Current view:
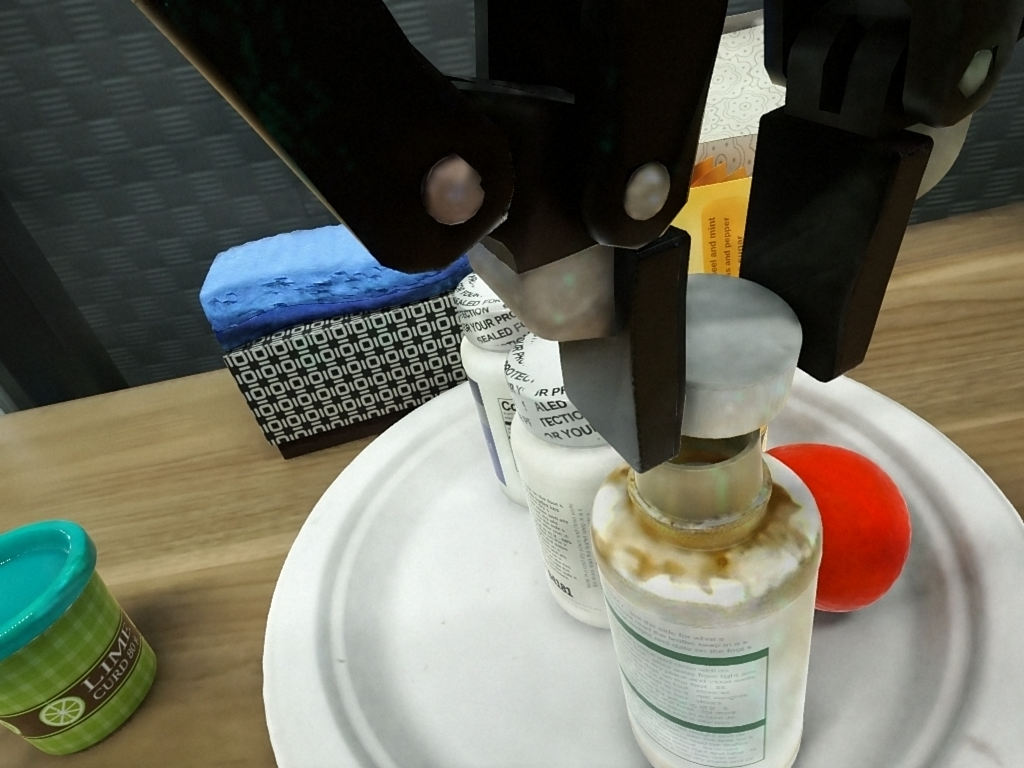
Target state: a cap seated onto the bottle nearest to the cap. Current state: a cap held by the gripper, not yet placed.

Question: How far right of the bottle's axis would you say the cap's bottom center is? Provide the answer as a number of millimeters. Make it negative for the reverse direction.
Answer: 1.5

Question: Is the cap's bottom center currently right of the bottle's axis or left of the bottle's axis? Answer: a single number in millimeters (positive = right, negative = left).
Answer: 1.5

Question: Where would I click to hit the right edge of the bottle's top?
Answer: [761, 425]

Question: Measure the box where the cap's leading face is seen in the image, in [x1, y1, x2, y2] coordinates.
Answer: [617, 322, 790, 440]

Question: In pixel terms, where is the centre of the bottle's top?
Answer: [694, 427]

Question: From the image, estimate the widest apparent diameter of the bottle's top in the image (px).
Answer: 130 px

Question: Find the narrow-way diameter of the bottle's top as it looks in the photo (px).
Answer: 78 px

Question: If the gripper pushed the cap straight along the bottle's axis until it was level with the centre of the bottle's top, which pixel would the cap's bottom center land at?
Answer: [703, 424]

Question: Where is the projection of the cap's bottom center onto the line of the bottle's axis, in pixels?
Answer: [691, 378]

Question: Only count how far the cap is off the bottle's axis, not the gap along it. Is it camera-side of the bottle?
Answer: No.

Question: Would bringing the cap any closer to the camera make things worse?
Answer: No

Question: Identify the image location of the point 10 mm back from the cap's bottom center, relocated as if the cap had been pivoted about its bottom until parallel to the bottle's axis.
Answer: [698, 322]

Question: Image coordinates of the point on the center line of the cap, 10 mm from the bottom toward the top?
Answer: [708, 329]

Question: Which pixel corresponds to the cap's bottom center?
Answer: [700, 375]

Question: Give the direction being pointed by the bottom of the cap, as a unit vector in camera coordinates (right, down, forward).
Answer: [0.11, 0.70, 0.71]

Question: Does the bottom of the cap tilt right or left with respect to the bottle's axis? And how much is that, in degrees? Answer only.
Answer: Left, 7.7°

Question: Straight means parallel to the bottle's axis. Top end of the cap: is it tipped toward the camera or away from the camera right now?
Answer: toward

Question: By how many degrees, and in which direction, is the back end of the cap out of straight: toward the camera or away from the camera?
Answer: 10.8°, toward the camera

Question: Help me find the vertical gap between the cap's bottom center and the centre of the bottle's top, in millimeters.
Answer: 10.3 mm
